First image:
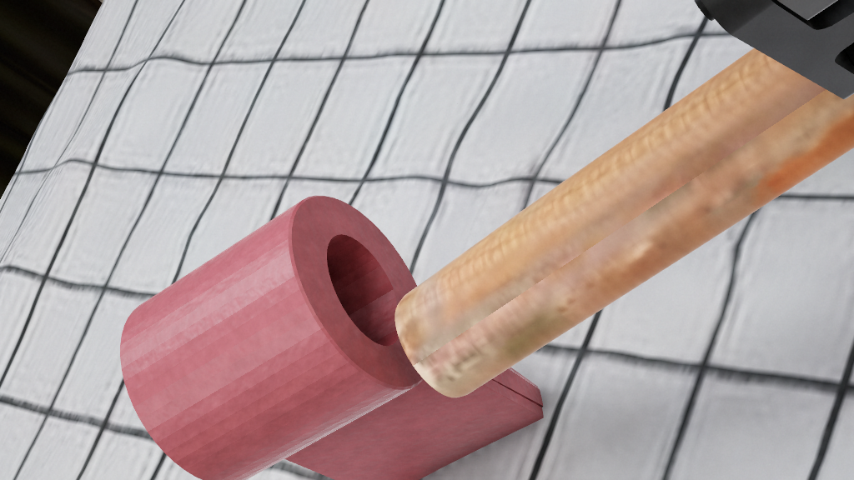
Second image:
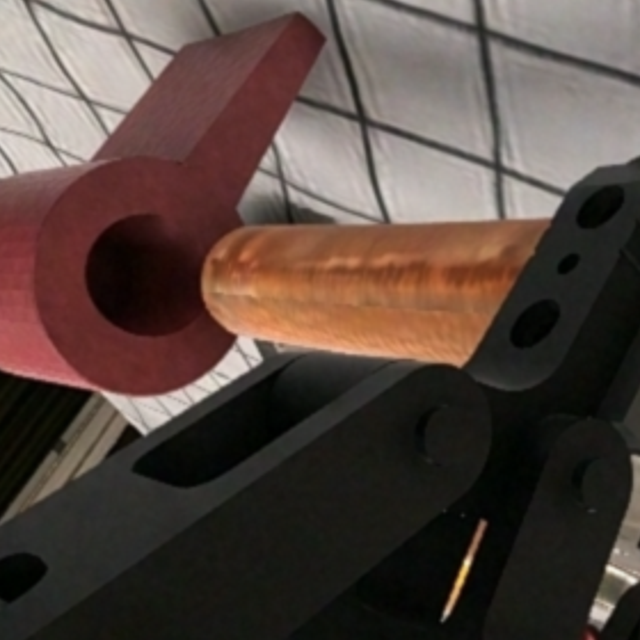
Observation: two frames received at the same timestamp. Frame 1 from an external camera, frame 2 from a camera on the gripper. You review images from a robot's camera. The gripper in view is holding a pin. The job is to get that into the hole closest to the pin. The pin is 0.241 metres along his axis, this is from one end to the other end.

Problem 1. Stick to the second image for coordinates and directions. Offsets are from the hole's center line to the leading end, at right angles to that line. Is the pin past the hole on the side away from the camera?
Yes

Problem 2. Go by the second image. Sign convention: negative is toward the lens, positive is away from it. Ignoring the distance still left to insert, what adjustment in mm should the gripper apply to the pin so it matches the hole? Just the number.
-19.2

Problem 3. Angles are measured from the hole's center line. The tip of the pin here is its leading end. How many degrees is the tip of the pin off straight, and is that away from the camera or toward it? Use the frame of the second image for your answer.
4°, away from the camera

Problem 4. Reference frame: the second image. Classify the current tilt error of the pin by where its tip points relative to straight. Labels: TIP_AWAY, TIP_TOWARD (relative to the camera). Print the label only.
TIP_AWAY

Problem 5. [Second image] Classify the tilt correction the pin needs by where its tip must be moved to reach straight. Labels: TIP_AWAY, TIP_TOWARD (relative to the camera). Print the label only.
TIP_TOWARD
